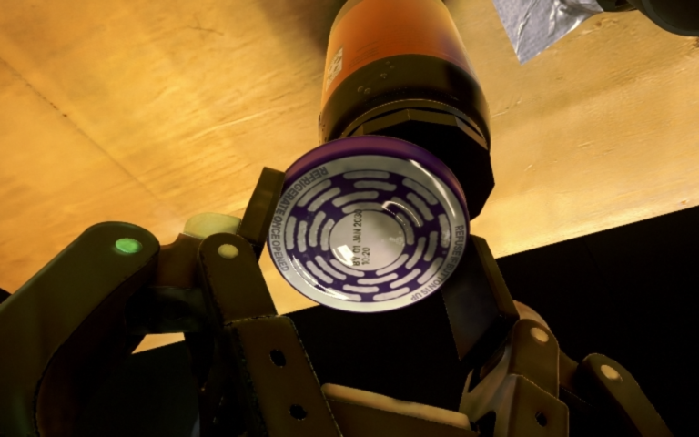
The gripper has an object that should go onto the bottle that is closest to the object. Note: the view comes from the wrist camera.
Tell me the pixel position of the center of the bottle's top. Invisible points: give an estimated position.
[411, 191]
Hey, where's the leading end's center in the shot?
[366, 227]
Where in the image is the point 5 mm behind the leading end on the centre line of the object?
[366, 236]
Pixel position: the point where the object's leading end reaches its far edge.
[375, 297]
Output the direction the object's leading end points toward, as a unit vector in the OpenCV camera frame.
[0.01, -0.57, 0.82]
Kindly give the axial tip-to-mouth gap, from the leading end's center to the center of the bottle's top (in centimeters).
1.71 cm
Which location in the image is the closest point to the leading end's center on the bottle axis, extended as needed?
[415, 225]
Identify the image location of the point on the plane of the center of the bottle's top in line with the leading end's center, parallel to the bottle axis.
[365, 193]
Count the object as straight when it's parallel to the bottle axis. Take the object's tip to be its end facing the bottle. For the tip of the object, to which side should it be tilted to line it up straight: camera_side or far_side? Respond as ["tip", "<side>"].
["tip", "camera_side"]
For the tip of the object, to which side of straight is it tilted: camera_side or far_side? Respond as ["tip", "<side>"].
["tip", "far_side"]
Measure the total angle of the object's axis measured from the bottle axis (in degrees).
11°
